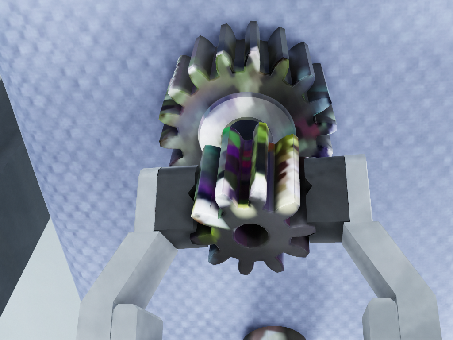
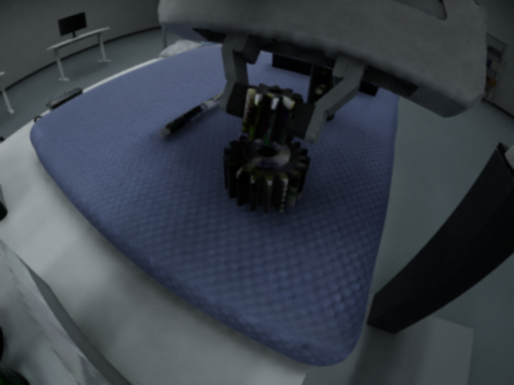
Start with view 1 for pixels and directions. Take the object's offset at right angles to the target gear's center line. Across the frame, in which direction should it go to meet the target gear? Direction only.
left

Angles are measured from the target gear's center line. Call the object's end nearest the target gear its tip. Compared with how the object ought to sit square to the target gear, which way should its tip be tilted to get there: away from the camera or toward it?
Away from the camera

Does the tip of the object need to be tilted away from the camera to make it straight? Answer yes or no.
yes

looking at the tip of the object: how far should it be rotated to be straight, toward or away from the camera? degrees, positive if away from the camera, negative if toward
+7.9°

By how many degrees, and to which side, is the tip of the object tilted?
2.3° to the right

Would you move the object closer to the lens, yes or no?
Yes
